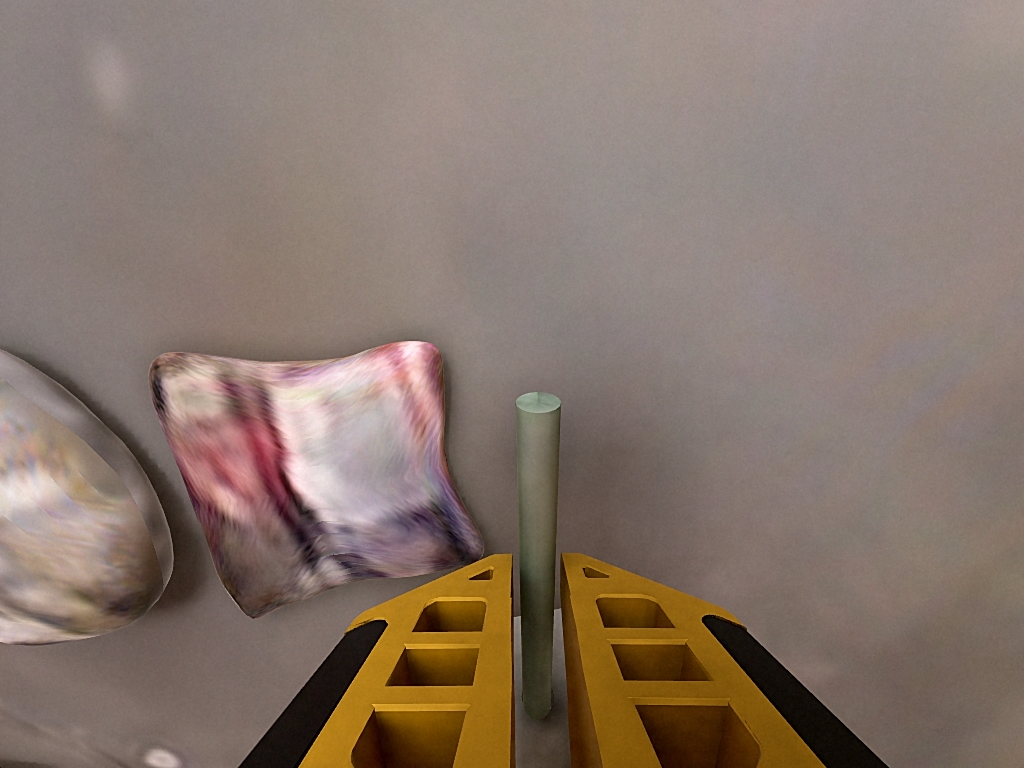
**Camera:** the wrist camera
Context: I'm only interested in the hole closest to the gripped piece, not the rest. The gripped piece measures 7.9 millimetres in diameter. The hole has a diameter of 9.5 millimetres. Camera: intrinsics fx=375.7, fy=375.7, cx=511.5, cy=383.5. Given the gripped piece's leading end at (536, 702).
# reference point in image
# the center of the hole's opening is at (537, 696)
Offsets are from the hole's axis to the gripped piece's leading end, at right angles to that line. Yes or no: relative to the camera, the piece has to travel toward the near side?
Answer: No
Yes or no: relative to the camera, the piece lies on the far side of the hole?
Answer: No
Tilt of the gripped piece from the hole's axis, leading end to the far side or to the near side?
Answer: far side
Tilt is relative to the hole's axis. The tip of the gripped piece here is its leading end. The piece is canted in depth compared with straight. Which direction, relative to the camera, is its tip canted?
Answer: Away from the camera
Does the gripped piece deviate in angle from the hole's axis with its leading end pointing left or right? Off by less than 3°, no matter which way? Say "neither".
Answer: neither
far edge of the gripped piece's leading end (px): (536, 686)
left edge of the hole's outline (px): (521, 695)
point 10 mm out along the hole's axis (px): (537, 672)
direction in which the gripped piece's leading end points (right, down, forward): [0.03, 0.91, 0.42]
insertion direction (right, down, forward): [0.03, 0.94, 0.33]
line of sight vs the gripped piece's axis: 25°
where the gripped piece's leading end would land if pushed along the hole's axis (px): (537, 710)
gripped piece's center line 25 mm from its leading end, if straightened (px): (535, 639)
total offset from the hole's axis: 4 mm
